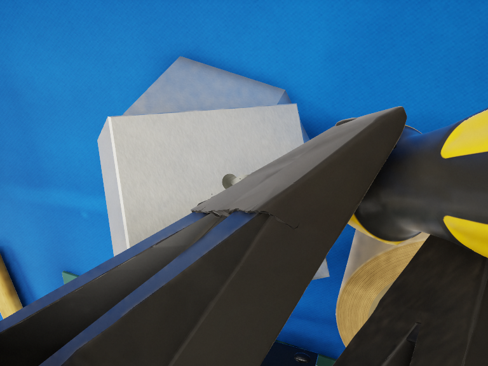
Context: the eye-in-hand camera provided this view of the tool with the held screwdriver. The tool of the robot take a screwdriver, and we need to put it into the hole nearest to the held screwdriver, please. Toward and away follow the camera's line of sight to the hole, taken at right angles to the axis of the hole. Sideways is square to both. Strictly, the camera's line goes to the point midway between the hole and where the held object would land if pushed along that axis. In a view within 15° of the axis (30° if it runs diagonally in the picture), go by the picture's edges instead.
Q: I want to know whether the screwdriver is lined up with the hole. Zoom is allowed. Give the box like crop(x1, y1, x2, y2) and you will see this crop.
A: crop(190, 140, 290, 240)
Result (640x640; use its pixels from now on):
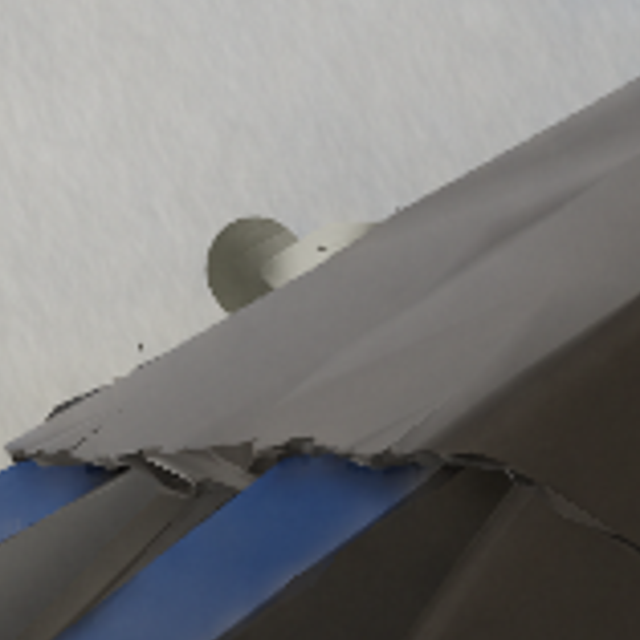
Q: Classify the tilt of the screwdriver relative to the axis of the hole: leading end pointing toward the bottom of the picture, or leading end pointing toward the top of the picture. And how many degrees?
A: Can't tell exactly from this view: probably between 19 degrees up and 9 degrees down. A closer look or another angle would help.
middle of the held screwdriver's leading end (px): (274, 271)
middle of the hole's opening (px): (258, 271)
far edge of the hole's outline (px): (304, 246)
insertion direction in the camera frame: [-0.35, 0.17, 0.92]
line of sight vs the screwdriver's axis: 21 degrees
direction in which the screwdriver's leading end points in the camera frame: [-0.37, -0.01, 0.93]
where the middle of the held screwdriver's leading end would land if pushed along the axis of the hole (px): (262, 277)
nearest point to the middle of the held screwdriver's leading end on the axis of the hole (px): (270, 264)
